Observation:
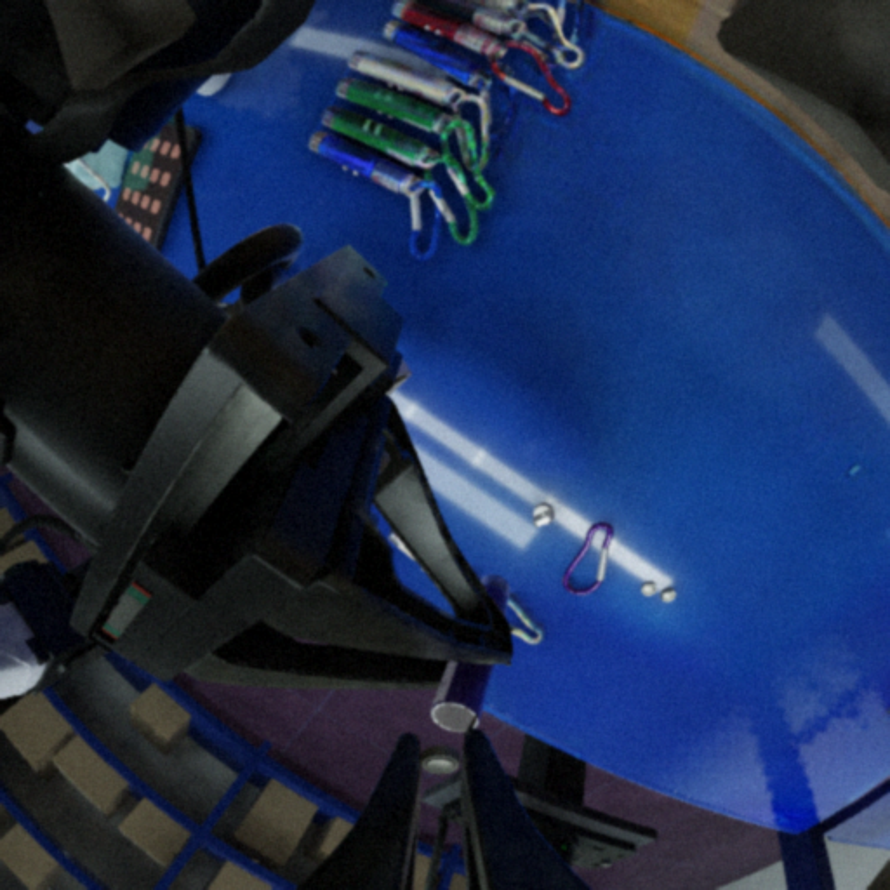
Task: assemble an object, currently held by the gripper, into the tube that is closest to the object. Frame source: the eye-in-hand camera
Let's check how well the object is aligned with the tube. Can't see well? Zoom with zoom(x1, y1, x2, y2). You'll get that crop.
zoom(370, 640, 550, 820)
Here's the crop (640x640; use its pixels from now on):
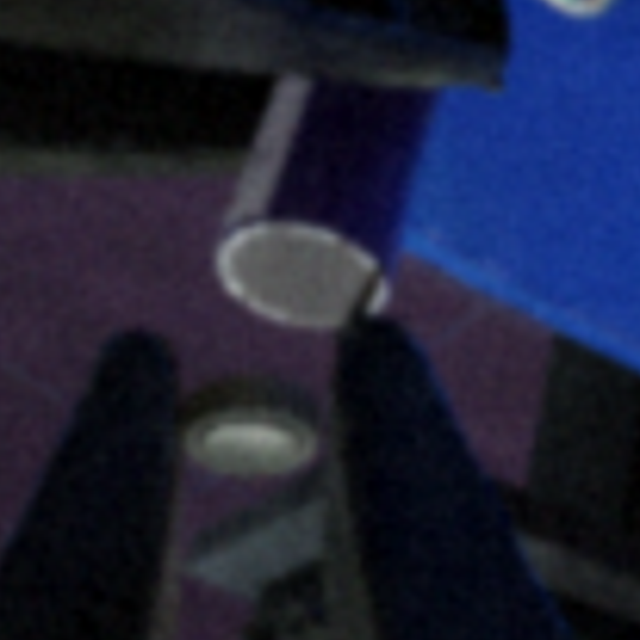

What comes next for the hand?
Swing the object's tail end 14 deg left and 4 deg to the far side, pivoting on its leading end. Shift the object 1.5 mm to the far side. Then guide it straight in.
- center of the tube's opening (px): [301, 276]
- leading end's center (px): [251, 408]
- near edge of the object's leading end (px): [262, 372]
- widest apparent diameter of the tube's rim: 151 px
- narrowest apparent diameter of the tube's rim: 85 px
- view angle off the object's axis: 55 deg

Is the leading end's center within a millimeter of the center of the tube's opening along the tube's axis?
no
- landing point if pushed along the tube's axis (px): [301, 264]
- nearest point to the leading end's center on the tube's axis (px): [251, 419]
